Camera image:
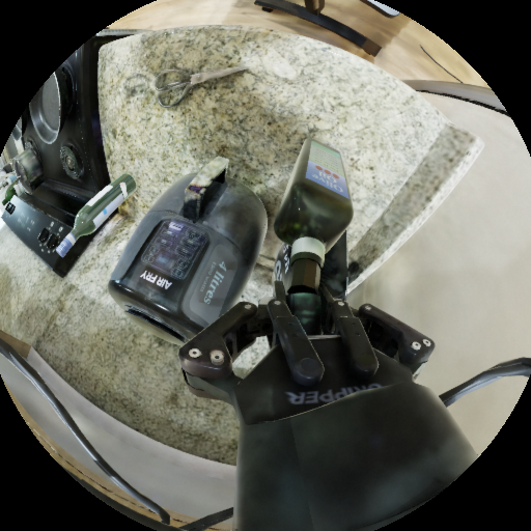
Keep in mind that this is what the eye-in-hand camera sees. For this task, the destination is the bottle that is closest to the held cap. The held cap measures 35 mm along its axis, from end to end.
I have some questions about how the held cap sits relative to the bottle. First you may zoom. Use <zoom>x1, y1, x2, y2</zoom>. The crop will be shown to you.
<zoom>250, 250, 360, 360</zoom>
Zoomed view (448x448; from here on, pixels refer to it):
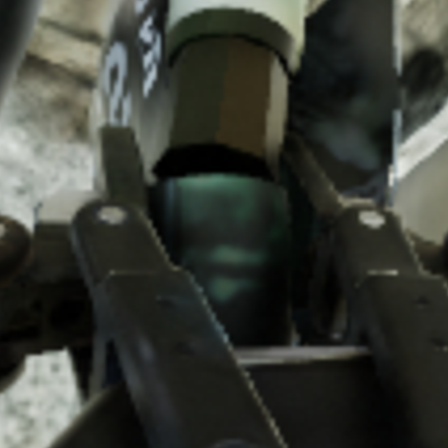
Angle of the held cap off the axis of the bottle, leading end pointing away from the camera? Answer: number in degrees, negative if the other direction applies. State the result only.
-14
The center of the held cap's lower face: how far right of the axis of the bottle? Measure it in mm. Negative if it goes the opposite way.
0
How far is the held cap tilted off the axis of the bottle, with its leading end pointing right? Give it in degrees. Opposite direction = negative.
-10
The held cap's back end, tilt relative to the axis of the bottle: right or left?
Right
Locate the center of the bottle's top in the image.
(213, 178)
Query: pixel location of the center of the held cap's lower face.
(208, 199)
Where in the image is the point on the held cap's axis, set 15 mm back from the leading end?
(210, 275)
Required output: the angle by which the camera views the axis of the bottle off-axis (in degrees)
58
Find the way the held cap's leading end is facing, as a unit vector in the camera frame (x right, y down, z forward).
[0.04, -0.90, 0.44]
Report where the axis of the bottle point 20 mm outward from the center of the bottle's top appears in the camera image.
(198, 269)
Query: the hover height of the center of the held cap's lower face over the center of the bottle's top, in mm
5
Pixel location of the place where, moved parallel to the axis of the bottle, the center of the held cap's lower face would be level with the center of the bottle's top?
(212, 178)
